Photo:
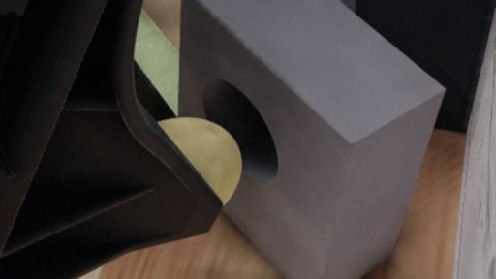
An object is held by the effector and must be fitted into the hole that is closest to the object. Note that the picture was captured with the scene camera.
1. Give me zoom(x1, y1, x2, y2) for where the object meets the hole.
zoom(120, 30, 340, 250)
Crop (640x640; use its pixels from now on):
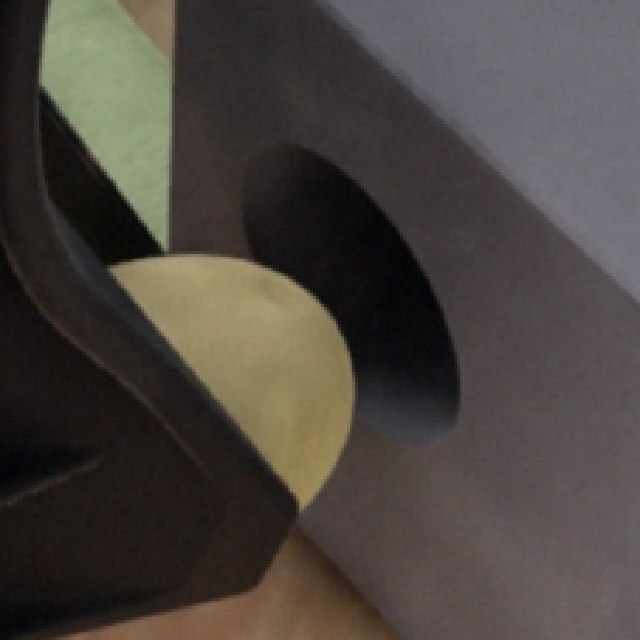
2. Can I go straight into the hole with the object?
Not yet. Swing the object's rear end 3° away from the viewer, pivoting on its leading end. Shift the object 2.4 mm toward the top of the picture and 3.2 mm toward the viewer. Then guide it straight in.
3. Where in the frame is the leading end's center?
(326,333)
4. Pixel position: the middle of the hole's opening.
(346,296)
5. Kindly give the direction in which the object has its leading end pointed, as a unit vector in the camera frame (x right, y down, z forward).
[0.77, -0.40, 0.49]
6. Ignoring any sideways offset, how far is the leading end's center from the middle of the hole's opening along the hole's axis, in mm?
2.5 mm
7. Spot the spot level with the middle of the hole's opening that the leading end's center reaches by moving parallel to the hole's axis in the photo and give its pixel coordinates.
(345,323)
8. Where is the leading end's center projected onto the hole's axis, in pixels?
(327,306)
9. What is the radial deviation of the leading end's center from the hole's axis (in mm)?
4.0 mm
